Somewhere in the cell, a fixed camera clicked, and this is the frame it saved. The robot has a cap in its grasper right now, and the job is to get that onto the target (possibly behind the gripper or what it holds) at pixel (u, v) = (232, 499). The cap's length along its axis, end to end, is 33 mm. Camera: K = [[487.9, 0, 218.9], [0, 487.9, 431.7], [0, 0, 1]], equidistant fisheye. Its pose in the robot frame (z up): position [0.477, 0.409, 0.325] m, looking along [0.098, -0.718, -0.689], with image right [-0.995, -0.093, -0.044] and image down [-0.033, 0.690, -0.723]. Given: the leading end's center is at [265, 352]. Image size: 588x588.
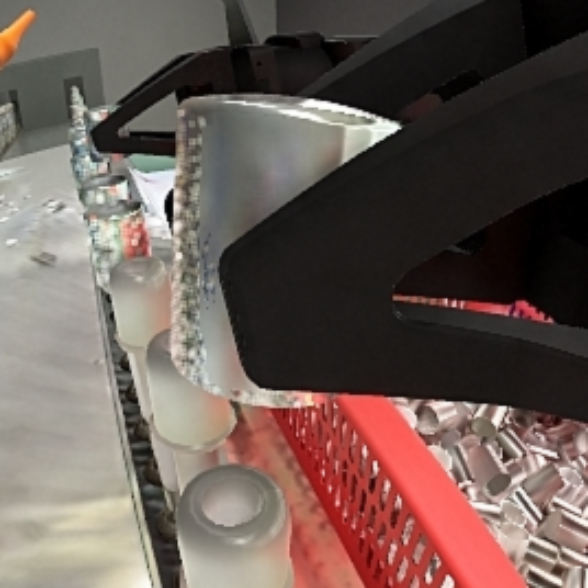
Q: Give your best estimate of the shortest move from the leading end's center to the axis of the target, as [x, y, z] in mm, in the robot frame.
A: [4.9, 3.5, 0.0]

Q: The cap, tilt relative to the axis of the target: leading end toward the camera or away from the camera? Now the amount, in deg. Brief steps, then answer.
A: If it were straight, the cap would be seen about 56° from end-on
It's seen about 62° from end-on
Its top leans 62 - 56 = 6° away from the camera, so its leading end points toward the camera
So: toward, 6°

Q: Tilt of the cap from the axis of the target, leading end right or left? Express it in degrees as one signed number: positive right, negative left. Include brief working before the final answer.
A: Leading end at [265, 352]
30 mm back along its center line: [292, 124]
If it were straight, that would be at [265, 124]
The difference has a component of 29.0 px right
At about 9.19 px/mm, that's 29.0 / 9.19 = 3.2 mm
Its top leans asin(3.2 / 30) = 6° that way, so its leading end points left
So: -6

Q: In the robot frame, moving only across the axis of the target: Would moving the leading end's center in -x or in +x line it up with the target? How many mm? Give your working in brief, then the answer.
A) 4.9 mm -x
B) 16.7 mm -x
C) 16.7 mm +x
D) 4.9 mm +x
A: Move right ≈ -5.1 mm, along [-1.00, -0.06, 0.00]
Move away from the camera ≈ -3.2 mm, along [0.06, -1.00, 0.00]
x: -5.1 × -1.0 + -3.2 × 0.06 = 4.9 mm
So: D

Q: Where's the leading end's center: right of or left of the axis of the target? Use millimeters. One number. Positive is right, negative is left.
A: +5.1

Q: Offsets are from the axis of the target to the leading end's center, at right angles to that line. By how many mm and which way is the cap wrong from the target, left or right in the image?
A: 5.1 mm right

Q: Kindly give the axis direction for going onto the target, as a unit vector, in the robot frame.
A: [0.00, 0.00, -1.00]

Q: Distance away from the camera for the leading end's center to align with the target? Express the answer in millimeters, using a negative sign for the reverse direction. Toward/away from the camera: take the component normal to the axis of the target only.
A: -3.2

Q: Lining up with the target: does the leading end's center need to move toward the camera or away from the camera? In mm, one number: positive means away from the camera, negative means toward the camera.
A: -3.2

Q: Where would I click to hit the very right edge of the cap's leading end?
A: [356, 361]

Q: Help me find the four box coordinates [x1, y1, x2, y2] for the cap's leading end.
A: [170, 313, 358, 407]

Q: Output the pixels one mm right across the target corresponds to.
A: 5.9

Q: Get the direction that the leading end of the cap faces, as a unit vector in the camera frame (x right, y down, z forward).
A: [-0.07, 0.78, 0.62]

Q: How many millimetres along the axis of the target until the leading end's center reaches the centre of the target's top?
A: 27.4 mm

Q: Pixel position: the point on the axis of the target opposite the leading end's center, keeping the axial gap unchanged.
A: [226, 366]

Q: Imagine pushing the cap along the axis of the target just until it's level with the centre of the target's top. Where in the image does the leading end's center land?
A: [262, 484]
